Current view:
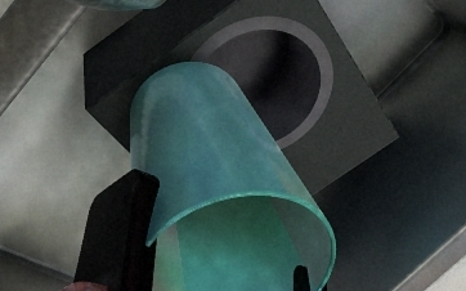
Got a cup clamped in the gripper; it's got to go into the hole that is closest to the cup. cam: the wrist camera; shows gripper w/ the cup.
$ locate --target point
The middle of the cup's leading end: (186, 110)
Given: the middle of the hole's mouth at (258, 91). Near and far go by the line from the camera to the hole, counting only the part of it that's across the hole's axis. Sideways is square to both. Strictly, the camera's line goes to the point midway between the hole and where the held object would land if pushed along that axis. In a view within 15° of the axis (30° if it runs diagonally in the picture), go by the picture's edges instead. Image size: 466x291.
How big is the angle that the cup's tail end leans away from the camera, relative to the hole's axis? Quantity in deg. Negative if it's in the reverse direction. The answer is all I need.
1
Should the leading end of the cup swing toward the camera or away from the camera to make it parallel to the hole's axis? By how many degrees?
1° away
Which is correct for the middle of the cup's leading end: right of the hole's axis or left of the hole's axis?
left
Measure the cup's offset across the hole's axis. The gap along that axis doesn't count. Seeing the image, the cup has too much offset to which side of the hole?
The left
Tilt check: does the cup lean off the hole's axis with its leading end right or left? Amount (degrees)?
1° right
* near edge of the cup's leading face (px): (162, 66)
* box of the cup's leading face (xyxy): [129, 59, 241, 156]
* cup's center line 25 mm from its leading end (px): (202, 158)
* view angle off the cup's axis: 35°
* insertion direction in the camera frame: [-0.21, -0.42, 0.88]
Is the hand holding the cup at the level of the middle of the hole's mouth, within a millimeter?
yes
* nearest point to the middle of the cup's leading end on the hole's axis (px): (258, 92)
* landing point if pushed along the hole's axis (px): (186, 110)
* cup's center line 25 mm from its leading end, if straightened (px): (203, 156)
